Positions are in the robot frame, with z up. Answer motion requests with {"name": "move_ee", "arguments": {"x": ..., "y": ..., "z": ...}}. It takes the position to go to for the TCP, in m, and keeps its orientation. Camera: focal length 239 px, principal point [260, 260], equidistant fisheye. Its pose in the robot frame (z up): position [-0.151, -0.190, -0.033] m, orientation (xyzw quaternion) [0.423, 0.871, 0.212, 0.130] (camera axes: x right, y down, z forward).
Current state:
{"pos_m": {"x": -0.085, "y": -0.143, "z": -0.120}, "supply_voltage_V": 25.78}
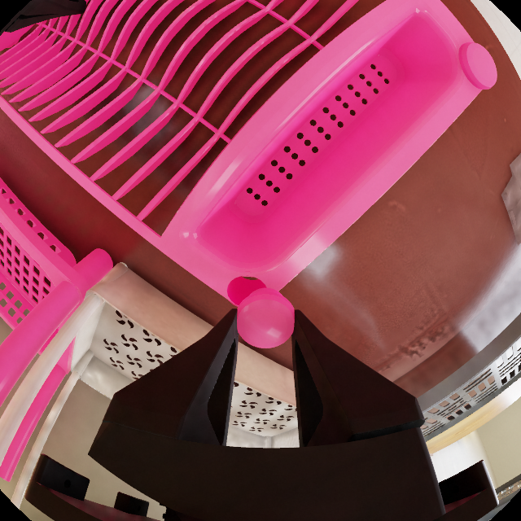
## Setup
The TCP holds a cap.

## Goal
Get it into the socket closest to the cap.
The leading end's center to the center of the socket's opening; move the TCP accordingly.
{"name": "move_ee", "arguments": {"x": -0.079, "y": -0.152, "z": -0.132}}
